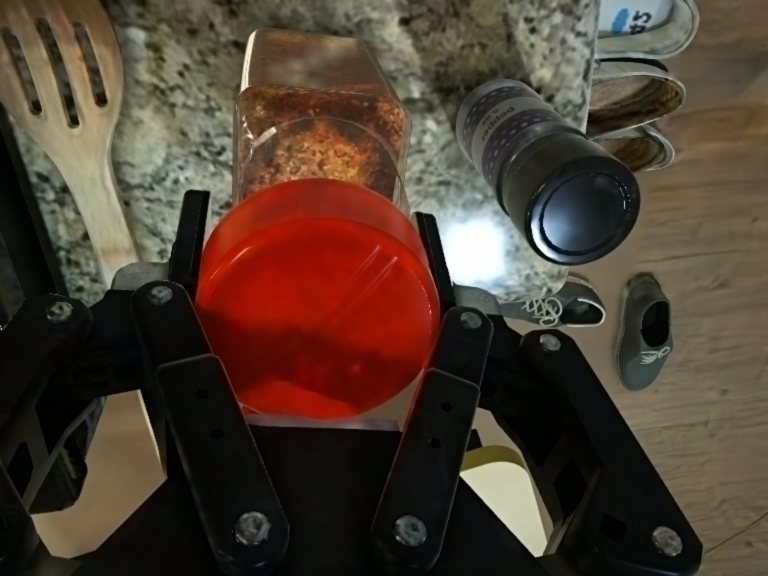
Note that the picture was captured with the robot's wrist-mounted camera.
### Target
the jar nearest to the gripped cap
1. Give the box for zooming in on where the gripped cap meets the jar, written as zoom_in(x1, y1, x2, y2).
zoom_in(110, 30, 530, 450)
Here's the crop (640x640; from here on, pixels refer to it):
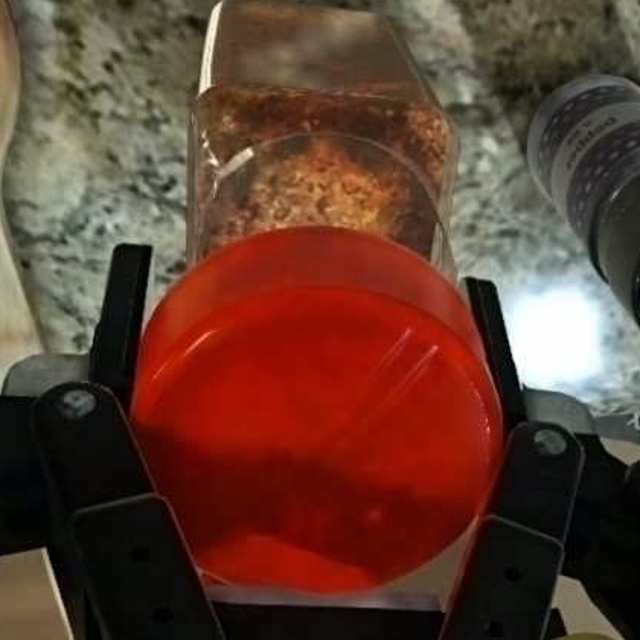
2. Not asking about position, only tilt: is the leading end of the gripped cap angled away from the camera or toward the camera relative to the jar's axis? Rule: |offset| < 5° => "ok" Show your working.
Leading end at x=313, y=385
20 mm back along its center line: x=319, y=455
If it were straight, that would be at x=318, y=453
The difference has a component of 2.5 px away from the camera
At about 5.57 px/mm, that's 2.5 / 5.57 = 0.4 mm
Its back end leans asin(0.4 / 20) = 1° that way, so its leading end points toward the camera
Answer: ok
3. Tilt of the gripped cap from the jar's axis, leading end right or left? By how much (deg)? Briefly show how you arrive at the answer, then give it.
Leading end at x=313, y=385
20 mm back along its center line: x=319, y=455
If it were straight, that would be at x=318, y=453
The difference has a component of 0.4 px right
At about 6.77 px/mm, that's 0.4 / 6.77 = 0.1 mm
Its back end leans asin(0.1 / 20) = 0° that way
Answer: 0°
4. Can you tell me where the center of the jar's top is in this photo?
x=328, y=299
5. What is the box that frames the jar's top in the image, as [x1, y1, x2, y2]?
[194, 171, 458, 411]
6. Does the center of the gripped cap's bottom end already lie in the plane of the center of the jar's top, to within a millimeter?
No
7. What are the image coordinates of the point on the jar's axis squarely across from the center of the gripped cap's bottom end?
x=338, y=382
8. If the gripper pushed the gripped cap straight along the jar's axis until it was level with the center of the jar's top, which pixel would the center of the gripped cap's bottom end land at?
x=306, y=302
